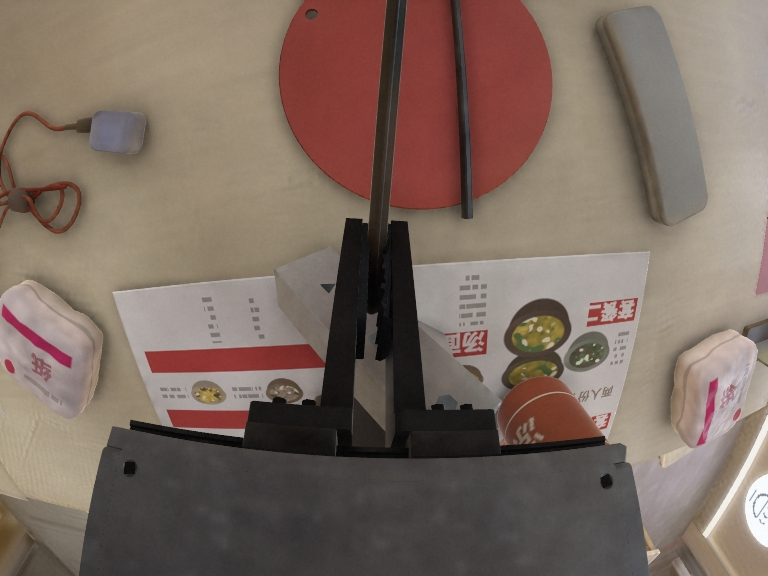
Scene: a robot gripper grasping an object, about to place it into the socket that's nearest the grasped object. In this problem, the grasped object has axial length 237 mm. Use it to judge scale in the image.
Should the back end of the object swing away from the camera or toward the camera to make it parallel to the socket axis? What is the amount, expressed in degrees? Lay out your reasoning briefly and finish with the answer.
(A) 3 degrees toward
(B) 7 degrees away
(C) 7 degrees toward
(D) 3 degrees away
If it were straight, the object would be seen about 45° from end-on
It's seen about 52° from end-on
Its back end leans 52 - 45 = 7° away from the camera, so its leading end points toward the camera
=> C

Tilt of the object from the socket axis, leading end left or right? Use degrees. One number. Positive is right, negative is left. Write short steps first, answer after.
Leading end at [371, 309]
50 mm back along its center line: [380, 193]
If it were straight, that would be at [383, 201]
The difference has a component of 3.9 px left
At about 2.98 px/mm, that's 3.9 / 2.98 = 1.3 mm
Its back end leans asin(1.3 / 50) = 1° that way, so its leading end points right
=> 1

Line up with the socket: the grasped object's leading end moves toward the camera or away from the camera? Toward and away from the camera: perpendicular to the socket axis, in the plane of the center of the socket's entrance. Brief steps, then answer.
Leading end at [371, 309], socket at [380, 339]
Gap along the axis ≈ 22.5 mm
Pushed straight in, it lands at [368, 344]
Its miss has a component of 5.9 px toward the camera
Scale that way ≈ 1.68 px/mm
Offset = 5.9 / 1.68 = 3.5 mm
=> Away
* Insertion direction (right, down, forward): [-0.09, 0.74, 0.67]
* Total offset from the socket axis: 6.5 mm
